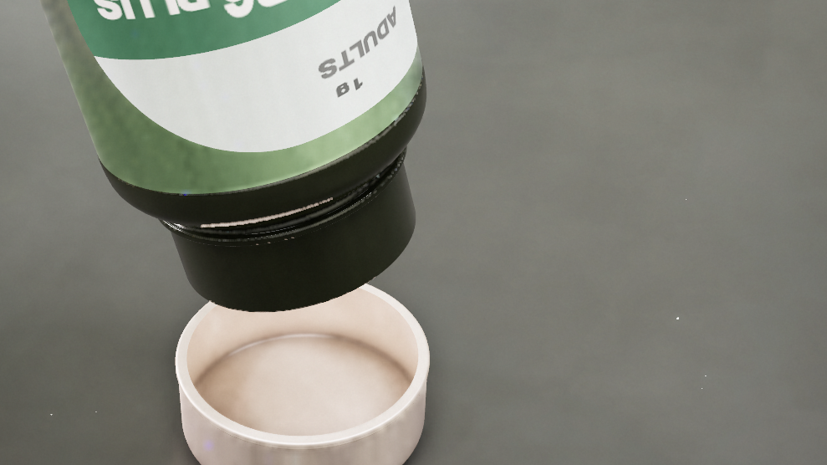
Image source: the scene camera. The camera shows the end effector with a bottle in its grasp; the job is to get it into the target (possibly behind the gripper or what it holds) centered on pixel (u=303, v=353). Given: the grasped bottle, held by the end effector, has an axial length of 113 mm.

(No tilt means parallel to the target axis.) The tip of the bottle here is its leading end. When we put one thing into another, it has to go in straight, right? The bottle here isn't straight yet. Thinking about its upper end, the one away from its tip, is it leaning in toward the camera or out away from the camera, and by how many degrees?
Out away from the camera, 5 degrees.

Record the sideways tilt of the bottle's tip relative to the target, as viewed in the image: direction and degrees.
Right, 13°

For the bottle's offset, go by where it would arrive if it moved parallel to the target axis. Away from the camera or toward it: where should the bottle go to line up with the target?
Toward it
